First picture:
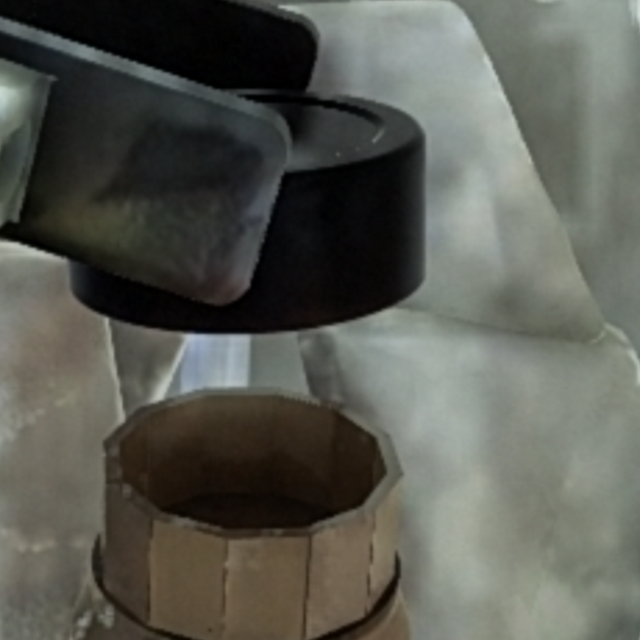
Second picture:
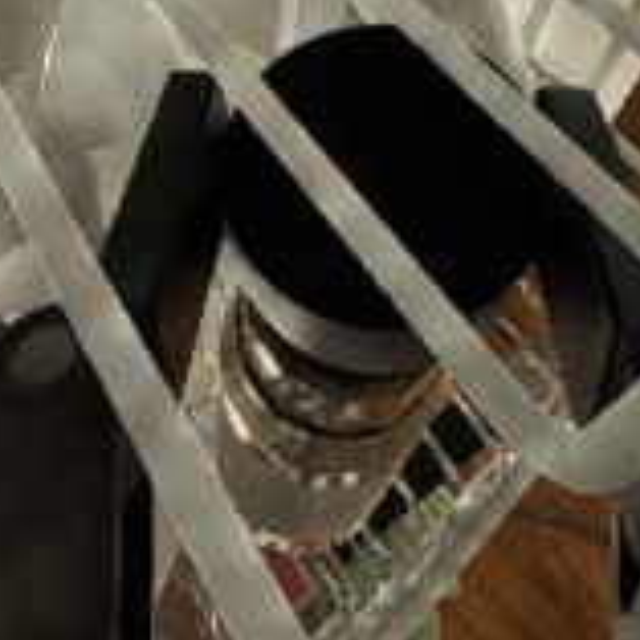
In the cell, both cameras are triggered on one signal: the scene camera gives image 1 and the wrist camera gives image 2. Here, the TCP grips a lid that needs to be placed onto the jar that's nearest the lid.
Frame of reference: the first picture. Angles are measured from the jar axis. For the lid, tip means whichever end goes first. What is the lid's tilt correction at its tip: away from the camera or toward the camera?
The tip needs 7° away from the camera.
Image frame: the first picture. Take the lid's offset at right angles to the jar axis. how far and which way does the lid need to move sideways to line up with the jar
2.0 mm right
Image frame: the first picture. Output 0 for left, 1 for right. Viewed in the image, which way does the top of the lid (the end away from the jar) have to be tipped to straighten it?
1
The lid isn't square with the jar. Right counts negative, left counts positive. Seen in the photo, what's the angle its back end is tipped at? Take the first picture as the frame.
5°
